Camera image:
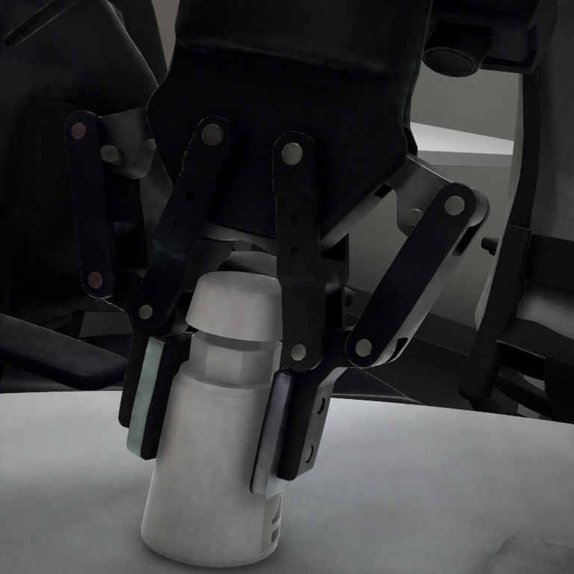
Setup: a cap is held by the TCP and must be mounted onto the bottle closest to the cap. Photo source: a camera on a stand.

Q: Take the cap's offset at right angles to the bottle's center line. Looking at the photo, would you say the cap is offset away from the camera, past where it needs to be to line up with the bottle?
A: No
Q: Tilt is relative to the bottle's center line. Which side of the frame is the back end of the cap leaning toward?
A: Right
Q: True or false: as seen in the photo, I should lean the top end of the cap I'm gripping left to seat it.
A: True
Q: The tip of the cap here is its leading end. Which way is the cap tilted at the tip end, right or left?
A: Left
